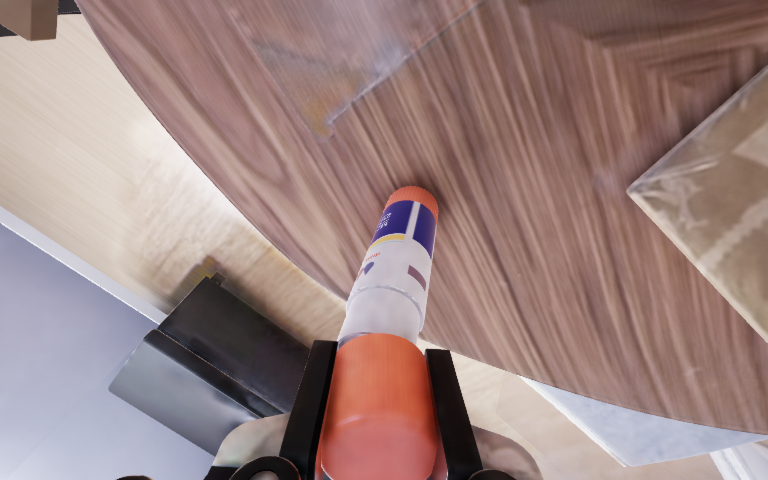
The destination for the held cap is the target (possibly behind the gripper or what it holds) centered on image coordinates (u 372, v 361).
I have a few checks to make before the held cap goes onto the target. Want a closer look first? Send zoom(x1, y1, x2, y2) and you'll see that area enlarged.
zoom(260, 260, 470, 470)
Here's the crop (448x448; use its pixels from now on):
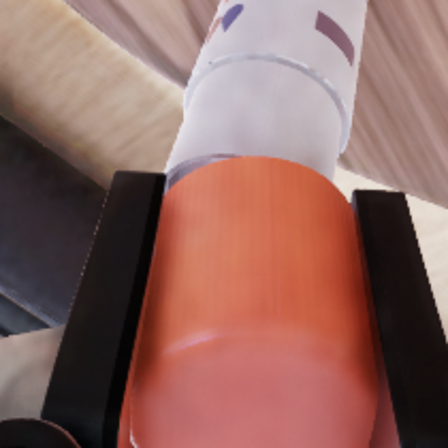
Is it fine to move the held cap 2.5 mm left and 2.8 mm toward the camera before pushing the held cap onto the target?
No. That move goes the wrong way. Tilt the held cap's tail end 10 degrees left and 9 degrees away from the camera, pivoting on its leading end. Move the held cap 2.5 mm left and 2.8 mm away from the camera. Then guide it straight on.
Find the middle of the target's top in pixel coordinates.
(239, 217)
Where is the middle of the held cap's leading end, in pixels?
(254, 237)
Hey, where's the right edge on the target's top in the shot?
(324, 240)
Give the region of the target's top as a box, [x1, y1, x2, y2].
[155, 153, 325, 273]
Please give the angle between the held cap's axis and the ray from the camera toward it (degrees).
45 degrees
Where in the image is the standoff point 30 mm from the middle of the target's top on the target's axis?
(179, 444)
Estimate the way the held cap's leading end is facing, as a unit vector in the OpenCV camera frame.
[-0.01, -0.42, 0.91]
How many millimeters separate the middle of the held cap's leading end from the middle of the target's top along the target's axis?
4.7 mm
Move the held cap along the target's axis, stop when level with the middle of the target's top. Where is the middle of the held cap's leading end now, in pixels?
(261, 208)
